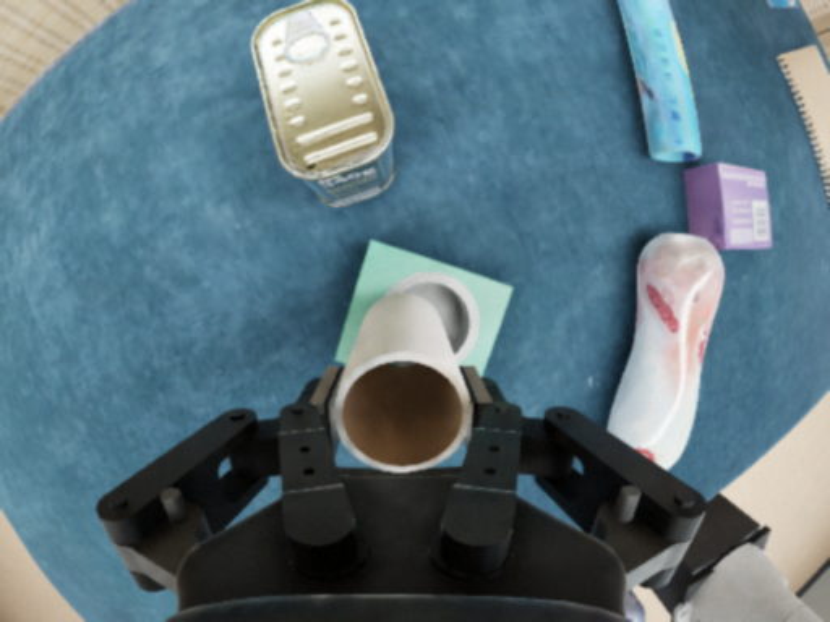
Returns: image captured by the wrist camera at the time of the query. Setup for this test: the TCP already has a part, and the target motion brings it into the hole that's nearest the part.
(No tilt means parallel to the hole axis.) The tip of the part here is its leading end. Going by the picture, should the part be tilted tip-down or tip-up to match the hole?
tip-down
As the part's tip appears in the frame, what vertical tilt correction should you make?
Tip tilted down
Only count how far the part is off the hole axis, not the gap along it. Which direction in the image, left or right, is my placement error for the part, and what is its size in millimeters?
Left, 16 mm
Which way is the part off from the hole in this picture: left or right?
left
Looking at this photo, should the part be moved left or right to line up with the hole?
It should be moved right.
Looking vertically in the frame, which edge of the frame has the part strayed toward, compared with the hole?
The bottom edge
